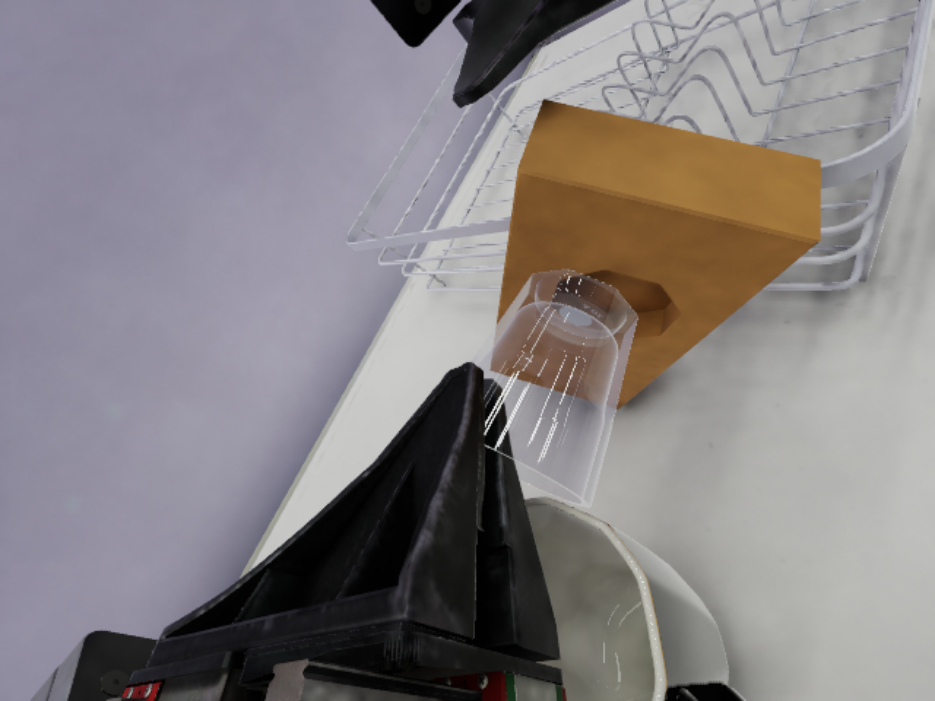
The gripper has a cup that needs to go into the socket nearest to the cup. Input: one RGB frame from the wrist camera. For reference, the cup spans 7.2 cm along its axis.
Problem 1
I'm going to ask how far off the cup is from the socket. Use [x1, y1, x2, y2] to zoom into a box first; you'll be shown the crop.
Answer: [400, 170, 730, 500]
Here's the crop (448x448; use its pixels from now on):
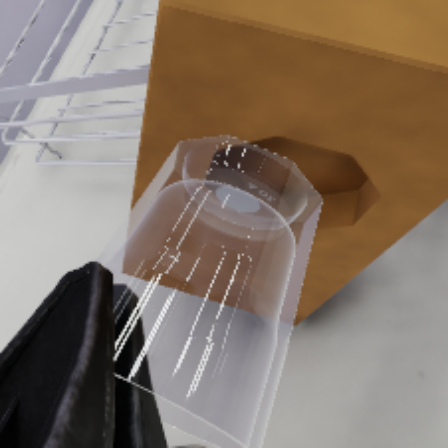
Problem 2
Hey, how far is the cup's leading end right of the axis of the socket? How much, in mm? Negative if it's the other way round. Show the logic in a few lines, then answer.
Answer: Leading end at [243, 182], socket at [286, 189]
Gap along the axis ≈ 5.5 mm
Pushed straight in, it lands at [247, 167]
Its miss has a component of 43.3 px left
Scale that way ≈ 3.34 px/mm
Offset = 43.3 / 3.34 = 13.0 mm
Answer: -13.0
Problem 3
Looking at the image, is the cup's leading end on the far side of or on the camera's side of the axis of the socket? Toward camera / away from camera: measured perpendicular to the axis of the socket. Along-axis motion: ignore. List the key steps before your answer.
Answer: Leading end at [243, 182], socket at [286, 189]
Gap along the axis ≈ 5.5 mm
Pushed straight in, it lands at [247, 167]
Its miss has a component of 14.0 px towards the camera
Scale that way ≈ 1.78 px/mm
Offset = 14.0 / 1.78 = 7.9 mm
Answer: camera's side
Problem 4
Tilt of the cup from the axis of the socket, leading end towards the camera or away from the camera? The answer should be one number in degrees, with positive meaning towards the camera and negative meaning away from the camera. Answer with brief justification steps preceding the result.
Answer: If it were straight, the cup would be seen about 58° from end-on
It's seen about 62° from end-on
Its back end leans 62 - 58 = 4° away from the camera, so its leading end points towards the camera
Answer: 4
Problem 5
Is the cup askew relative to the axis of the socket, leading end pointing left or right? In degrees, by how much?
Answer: right, 9°
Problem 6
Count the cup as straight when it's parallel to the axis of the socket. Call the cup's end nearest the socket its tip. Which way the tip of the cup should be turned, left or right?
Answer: It should be turned to the left.
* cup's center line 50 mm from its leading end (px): [176, 329]
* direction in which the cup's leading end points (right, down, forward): [0.45, -0.85, 0.28]
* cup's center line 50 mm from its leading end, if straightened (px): [204, 336]
